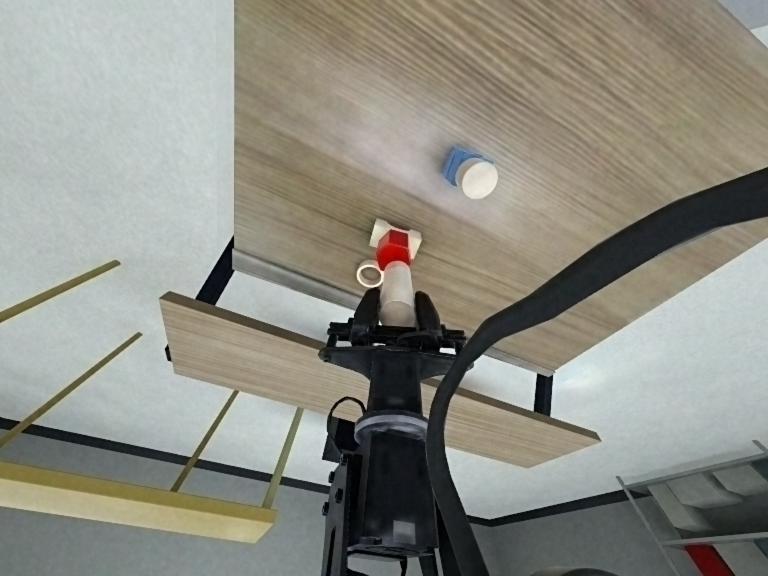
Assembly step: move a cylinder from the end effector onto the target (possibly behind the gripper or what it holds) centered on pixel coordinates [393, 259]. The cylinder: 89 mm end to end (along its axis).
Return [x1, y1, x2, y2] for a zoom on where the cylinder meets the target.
[310, 220, 450, 360]
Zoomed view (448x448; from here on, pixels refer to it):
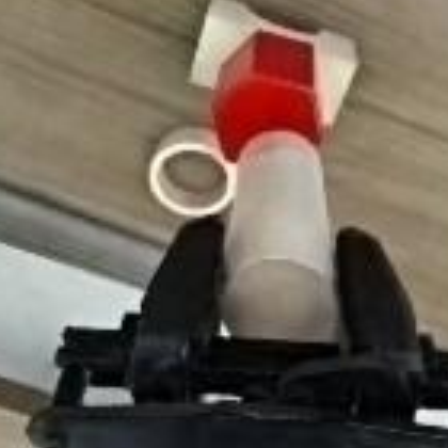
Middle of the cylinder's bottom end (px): [279, 168]
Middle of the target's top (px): [267, 127]
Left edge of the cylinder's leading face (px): [237, 166]
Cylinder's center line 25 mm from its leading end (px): [278, 198]
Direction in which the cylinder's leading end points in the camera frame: [0.07, -0.45, 0.89]
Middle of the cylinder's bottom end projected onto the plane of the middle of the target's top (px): [279, 161]

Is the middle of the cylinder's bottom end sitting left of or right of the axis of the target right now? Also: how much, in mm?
5 mm right

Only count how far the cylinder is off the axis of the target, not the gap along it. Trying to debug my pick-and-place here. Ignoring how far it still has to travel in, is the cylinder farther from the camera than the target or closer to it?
Farther

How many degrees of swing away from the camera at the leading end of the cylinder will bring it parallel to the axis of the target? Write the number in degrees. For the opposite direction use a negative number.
-9

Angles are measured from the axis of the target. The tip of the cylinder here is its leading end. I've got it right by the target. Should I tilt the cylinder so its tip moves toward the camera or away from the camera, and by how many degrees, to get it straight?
Tip toward the camera, 9°
